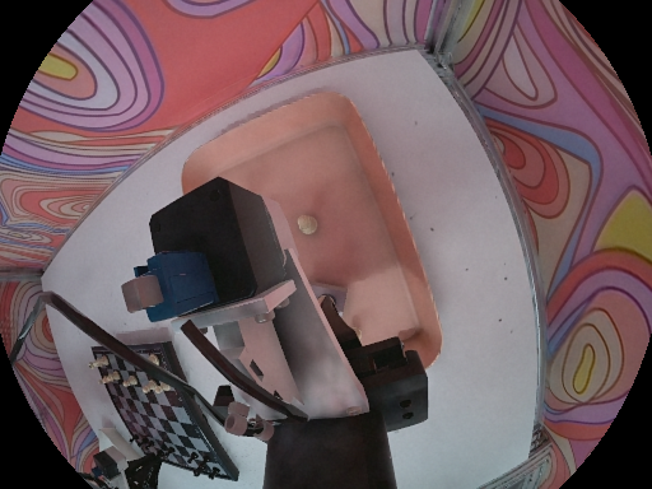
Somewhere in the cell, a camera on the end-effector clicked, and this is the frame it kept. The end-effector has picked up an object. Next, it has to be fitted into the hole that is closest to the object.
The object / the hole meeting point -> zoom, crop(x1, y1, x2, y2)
crop(270, 260, 400, 390)
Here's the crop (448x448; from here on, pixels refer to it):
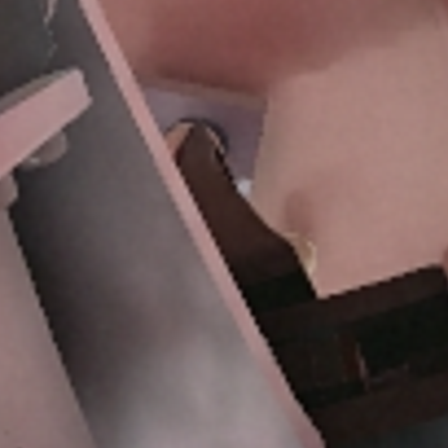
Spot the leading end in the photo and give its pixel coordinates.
[191, 152]
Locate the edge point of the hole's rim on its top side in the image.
[196, 116]
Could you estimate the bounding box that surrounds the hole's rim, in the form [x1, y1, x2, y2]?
[162, 116, 229, 181]
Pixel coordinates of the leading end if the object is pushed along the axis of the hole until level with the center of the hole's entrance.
[193, 148]
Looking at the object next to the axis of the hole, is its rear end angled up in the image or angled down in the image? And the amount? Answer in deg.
Hard to tell from this view: somewhere between 36 deg up and 38 deg down. I'd look again from closer, or from another side.
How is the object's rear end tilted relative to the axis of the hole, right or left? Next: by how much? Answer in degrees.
Can't tell exactly from this view: somewhere between 34 deg left and 40 deg right. A closer look or another angle would help.
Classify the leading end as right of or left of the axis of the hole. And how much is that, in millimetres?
left, 1 mm
